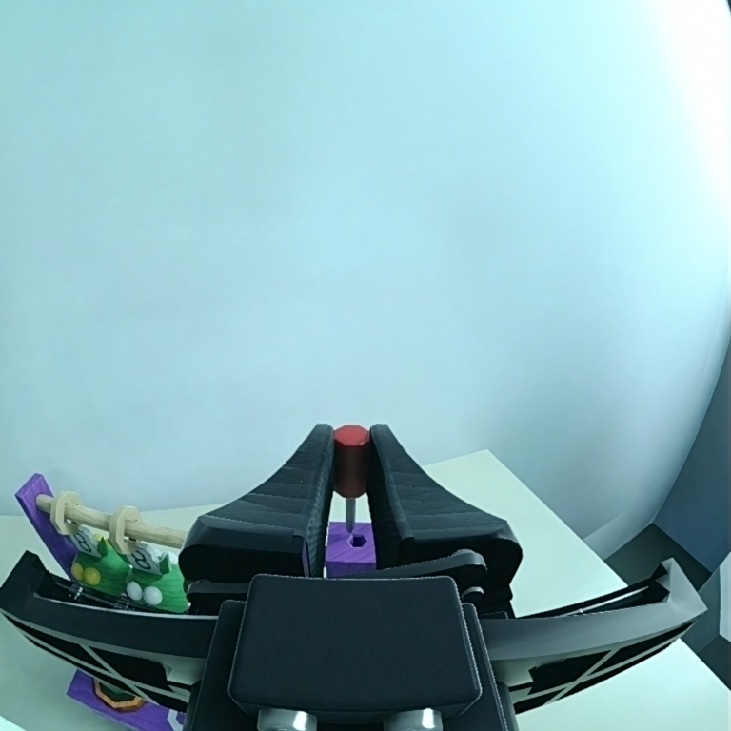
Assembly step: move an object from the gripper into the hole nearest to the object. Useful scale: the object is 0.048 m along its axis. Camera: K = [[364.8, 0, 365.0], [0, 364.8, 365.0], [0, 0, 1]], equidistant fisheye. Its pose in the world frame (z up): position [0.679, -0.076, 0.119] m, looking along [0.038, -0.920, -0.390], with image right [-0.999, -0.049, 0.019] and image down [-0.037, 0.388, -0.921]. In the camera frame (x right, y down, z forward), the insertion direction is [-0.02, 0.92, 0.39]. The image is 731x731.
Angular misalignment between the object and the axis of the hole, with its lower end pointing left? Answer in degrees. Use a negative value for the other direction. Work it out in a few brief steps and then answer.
Lower end at (350, 531)
30 mm back along its center line: (351, 475)
If it were straight, that would be at (349, 476)
The difference has a component of 1.5 px right
At about 2.82 px/mm, that's 1.5 / 2.82 = 0.5 mm
Its tail end leans asin(0.5 / 30) = 1° that way, so its lower end points left
Answer: 1
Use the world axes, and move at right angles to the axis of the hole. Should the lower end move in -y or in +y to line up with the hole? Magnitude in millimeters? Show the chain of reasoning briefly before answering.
Move right ≈ 2.7 mm, along [-1.00, -0.08, 0.00]
Move away from the camera ≈ -2.9 mm, along [0.08, -1.00, 0.00]
y: 2.7 × -0.08 + -2.9 × -1.0 = 2.7 mm
Answer: 2.7 mm +y
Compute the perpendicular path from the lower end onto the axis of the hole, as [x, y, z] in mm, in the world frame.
[-2.9, 2.7, 0.0]
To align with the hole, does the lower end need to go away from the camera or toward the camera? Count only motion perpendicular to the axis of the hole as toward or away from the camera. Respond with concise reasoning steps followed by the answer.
Lower end at (350, 531), hole at (356, 540)
Gap along the axis ≈ 2.7 mm
Pushed straight in, it lands at (350, 535)
Its miss has a component of 5.2 px away from the camera
Scale that way ≈ 1.82 px/mm
Offset = 5.2 / 1.82 = 2.9 mm
Answer: toward
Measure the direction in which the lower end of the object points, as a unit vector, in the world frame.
[0.02, 0.02, -1.00]
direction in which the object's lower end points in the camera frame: [-0.04, 0.93, 0.37]
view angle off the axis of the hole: 39 degrees
